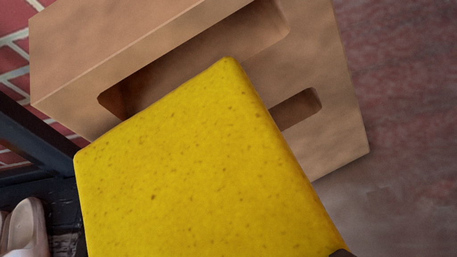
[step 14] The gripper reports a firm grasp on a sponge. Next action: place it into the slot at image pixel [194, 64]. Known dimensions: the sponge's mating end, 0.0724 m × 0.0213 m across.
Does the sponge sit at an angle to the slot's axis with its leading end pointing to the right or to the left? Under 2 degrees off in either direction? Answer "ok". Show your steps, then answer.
Leading end at (161, 115)
50 mm back along its center line: (202, 230)
If it were straight, that would be at (195, 233)
The difference has a component of 8.6 px to the right
At about 3.25 px/mm, that's 8.6 / 3.25 = 2.6 mm
Its tail end leans asin(2.6 / 50) = 3° that way, so its leading end points to the left
So: left
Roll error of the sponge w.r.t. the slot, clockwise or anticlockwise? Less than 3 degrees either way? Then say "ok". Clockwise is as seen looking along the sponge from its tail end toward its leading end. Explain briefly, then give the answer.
Across its leading end, its midline runs from (88, 161) to (238, 65)
Matched to the slot, that would run from (87, 161) to (238, 66)
So it's rolled about 1° anticlockwise
So: ok
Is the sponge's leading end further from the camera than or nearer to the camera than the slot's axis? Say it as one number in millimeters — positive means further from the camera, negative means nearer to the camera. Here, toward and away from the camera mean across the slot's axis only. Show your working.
Leading end at (161, 115), slot at (194, 64)
Gap along the axis ≈ 4.9 mm
Pushed straight in, it lands at (158, 106)
Its miss has a component of 28.6 px further from the camera
Scale that way ≈ 1.84 px/mm
Offset = 28.6 / 1.84 = 15.5 mm
So: +15.5
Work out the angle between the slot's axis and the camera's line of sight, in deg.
44 degrees
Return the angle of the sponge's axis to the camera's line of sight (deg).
49 degrees
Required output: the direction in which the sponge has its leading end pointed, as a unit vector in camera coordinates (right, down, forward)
[-0.36, -0.73, 0.58]
